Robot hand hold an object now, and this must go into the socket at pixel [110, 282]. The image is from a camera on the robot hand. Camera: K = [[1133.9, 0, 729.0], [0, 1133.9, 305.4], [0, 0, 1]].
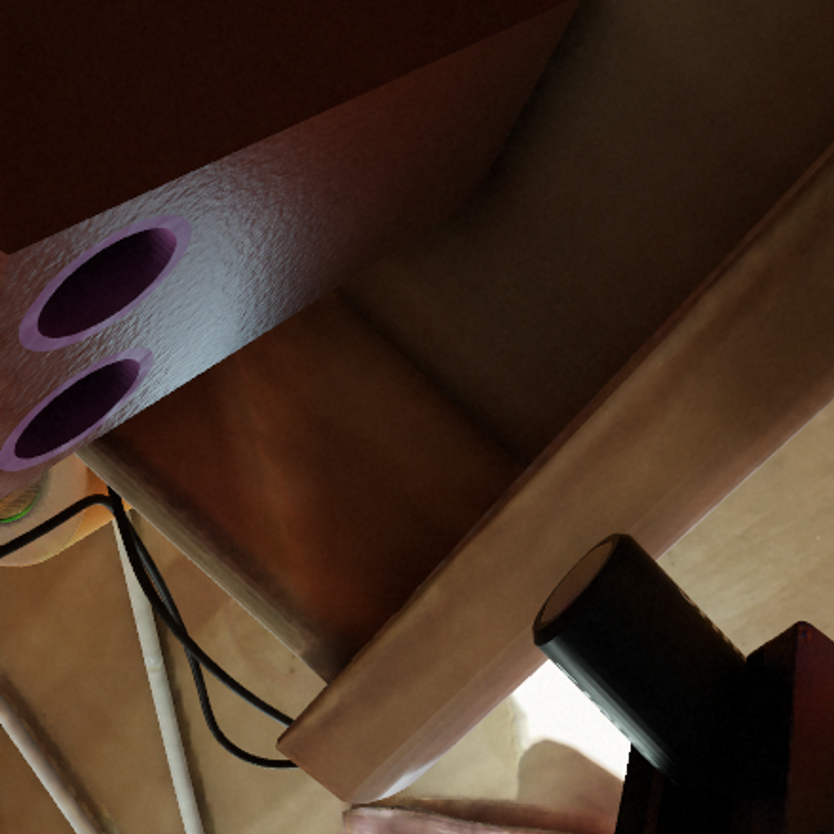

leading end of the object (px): (574, 579)
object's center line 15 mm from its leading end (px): (678, 680)
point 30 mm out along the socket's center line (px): (331, 482)
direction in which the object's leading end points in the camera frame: [-0.68, -0.72, -0.14]
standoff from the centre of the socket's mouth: 55 mm
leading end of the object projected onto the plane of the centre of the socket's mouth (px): (174, 220)
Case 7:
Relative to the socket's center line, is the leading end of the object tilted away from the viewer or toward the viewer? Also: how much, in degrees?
11 degrees toward
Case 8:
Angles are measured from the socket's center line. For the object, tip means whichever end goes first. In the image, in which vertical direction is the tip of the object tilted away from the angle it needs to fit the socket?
Up
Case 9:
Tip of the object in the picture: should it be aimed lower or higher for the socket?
lower
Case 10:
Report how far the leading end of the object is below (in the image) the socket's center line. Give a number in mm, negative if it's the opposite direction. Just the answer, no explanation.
-9
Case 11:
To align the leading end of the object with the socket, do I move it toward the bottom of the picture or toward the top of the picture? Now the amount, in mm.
9 mm down
